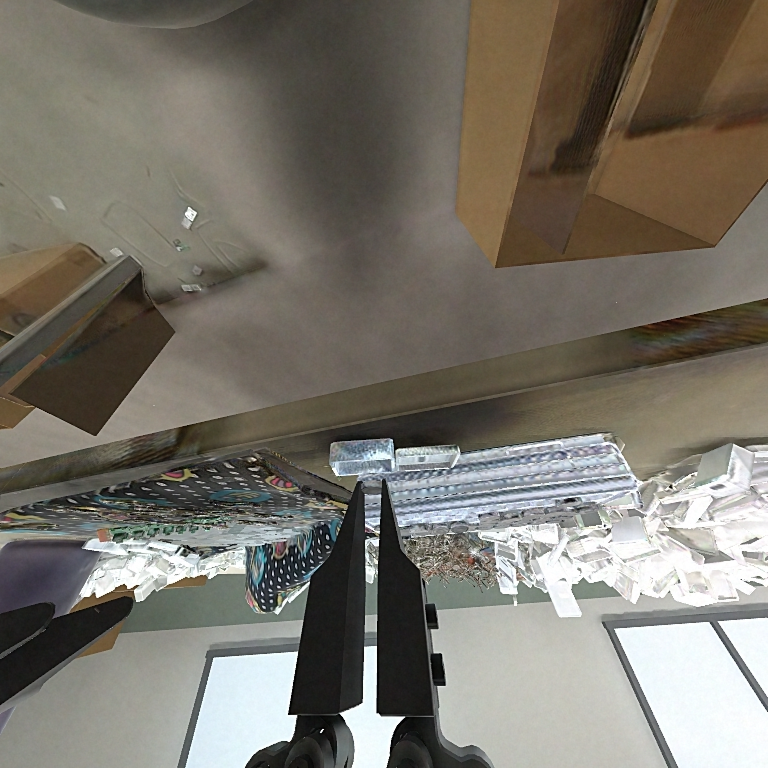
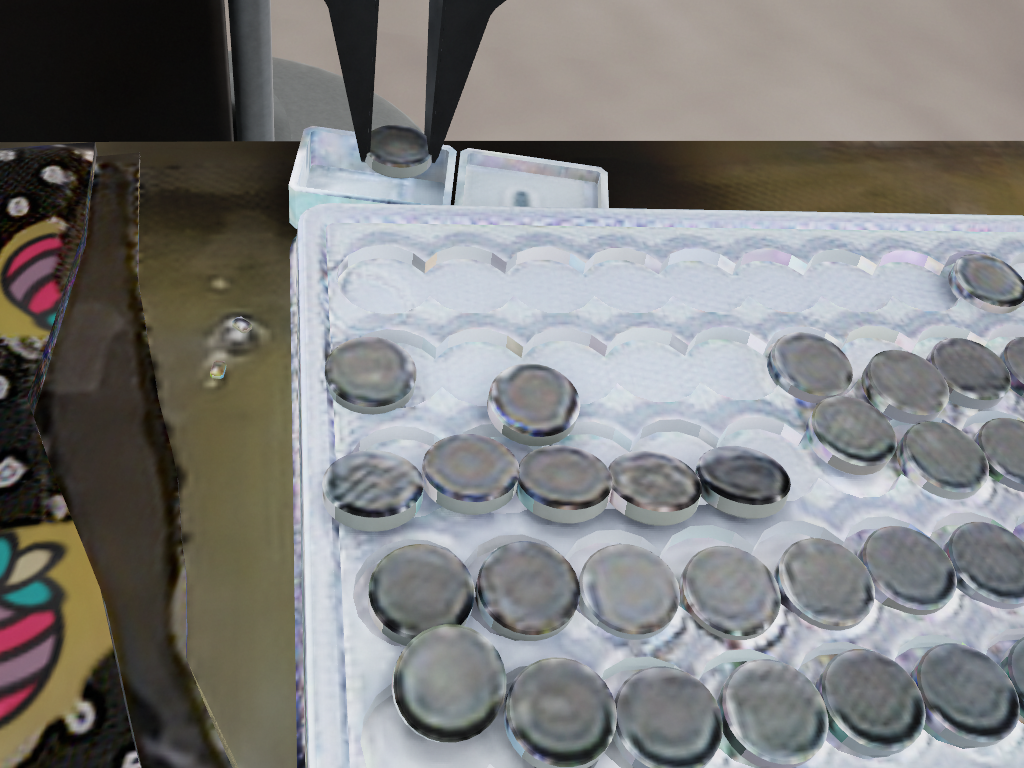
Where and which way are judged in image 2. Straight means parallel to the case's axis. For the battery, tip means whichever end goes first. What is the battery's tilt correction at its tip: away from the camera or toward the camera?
The tip needs 2° away from the camera.
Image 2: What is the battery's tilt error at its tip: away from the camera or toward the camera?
The tip is off by 2° toward the camera.
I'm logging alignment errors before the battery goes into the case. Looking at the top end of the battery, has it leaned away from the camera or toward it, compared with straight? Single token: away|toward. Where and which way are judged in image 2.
away
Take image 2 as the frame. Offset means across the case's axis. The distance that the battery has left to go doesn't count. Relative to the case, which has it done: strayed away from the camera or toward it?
toward
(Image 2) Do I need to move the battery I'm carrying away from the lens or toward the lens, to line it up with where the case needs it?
I need to move it away from the lens.
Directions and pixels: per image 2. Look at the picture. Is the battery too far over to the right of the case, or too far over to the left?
right
